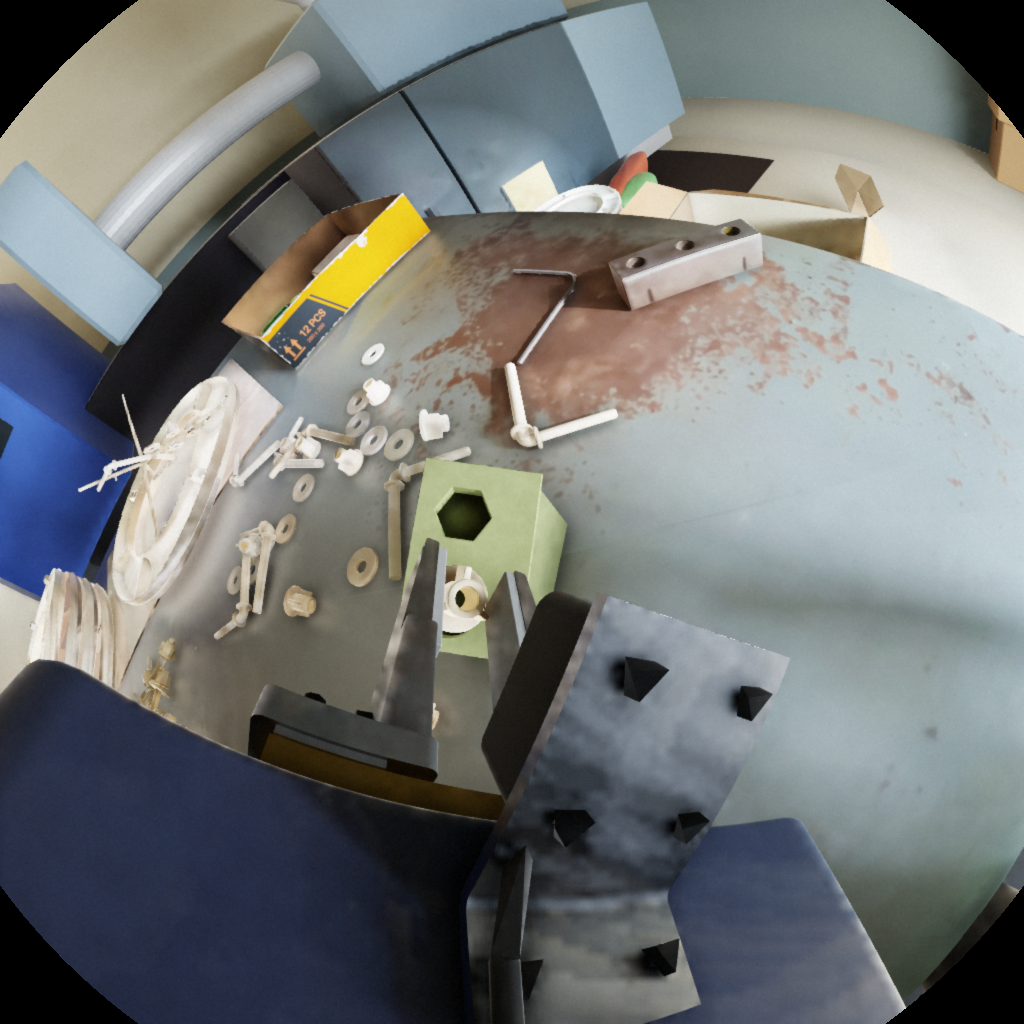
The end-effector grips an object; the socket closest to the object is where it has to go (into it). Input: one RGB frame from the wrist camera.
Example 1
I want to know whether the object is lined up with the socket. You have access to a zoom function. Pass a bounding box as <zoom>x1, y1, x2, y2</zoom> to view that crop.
<zoom>400, 530, 540, 670</zoom>
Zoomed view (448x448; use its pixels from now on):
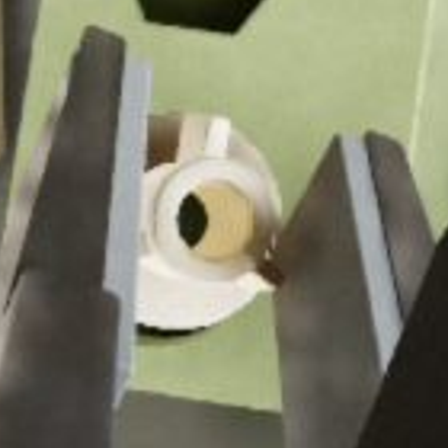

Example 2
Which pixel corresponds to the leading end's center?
(173, 220)

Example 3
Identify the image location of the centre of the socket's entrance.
(153, 250)

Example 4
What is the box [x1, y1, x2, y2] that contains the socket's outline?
[57, 152, 251, 347]

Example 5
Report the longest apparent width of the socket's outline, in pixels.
196 px

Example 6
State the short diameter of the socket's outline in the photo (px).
191 px

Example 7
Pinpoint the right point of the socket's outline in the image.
(251, 251)

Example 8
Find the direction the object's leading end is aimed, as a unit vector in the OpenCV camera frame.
[-0.34, 0.19, 0.92]

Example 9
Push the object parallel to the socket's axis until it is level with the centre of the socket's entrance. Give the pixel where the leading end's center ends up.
(191, 217)

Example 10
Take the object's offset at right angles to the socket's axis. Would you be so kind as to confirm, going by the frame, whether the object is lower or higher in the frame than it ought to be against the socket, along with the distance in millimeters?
Higher, 4.3 mm

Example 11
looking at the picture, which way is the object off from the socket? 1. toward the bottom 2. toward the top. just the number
2

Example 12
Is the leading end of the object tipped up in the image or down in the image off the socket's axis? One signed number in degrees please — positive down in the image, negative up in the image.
1

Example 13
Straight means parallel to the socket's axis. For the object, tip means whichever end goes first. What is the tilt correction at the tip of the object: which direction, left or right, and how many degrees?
Right, 18°
